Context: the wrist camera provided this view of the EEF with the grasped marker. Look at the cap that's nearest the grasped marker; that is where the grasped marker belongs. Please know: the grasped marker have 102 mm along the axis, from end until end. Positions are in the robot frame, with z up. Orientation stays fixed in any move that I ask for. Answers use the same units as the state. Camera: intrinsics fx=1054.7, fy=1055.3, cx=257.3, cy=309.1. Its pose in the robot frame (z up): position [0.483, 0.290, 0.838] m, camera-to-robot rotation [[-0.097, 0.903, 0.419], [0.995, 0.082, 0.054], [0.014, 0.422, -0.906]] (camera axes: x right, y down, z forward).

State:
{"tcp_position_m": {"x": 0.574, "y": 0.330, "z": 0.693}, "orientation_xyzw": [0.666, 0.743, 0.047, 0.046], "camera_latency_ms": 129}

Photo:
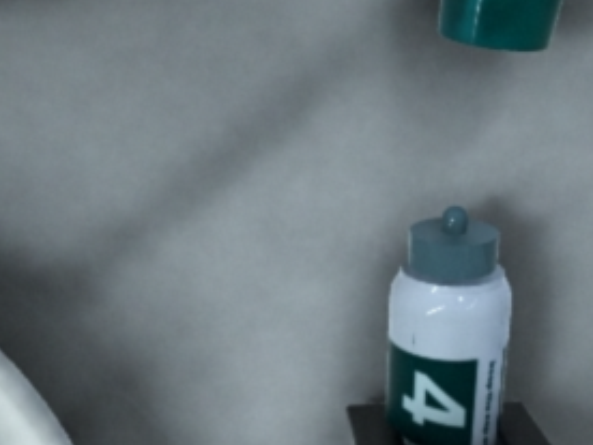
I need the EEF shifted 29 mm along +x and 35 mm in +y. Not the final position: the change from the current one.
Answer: {"x": 0.029, "y": 0.035, "z": 0.000}
